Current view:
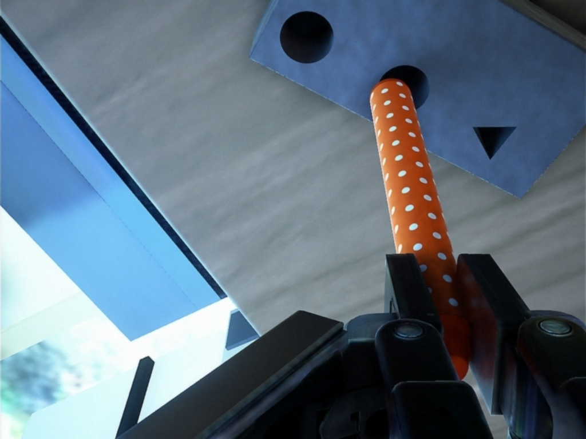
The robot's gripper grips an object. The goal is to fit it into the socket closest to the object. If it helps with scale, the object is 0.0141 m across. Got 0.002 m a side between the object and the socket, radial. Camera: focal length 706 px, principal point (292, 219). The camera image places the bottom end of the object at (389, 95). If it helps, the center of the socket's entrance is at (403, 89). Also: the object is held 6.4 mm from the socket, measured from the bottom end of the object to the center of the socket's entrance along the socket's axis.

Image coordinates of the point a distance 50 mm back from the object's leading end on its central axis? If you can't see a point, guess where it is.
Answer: (409, 184)
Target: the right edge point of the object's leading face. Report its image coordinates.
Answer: (409, 91)
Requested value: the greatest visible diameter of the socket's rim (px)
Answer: 53 px
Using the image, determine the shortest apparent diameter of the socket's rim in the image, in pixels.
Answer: 47 px
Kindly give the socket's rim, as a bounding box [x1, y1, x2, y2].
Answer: [377, 65, 429, 113]
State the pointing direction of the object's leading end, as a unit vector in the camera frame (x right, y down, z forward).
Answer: [-0.01, -0.65, 0.76]
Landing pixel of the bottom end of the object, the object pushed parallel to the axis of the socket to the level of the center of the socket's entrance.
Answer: (388, 88)
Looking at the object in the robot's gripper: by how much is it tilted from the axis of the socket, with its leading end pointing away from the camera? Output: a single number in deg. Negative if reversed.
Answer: -7.0
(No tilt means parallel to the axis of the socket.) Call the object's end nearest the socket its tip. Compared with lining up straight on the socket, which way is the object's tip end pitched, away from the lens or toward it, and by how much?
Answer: Toward the lens, 7.0°
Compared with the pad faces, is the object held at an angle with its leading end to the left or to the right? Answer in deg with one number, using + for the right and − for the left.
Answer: -0.8
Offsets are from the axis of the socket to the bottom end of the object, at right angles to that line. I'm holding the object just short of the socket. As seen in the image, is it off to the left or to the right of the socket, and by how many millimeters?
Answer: To the left, 4.9 mm
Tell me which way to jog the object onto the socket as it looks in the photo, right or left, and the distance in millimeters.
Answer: Right, 4.9 millimeters
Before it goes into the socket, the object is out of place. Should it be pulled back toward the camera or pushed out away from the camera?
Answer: Pushed out
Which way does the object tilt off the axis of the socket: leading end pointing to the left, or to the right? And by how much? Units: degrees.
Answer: left, 1.2 deg
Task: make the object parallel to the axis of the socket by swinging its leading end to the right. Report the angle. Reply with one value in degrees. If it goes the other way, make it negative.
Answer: 1.2
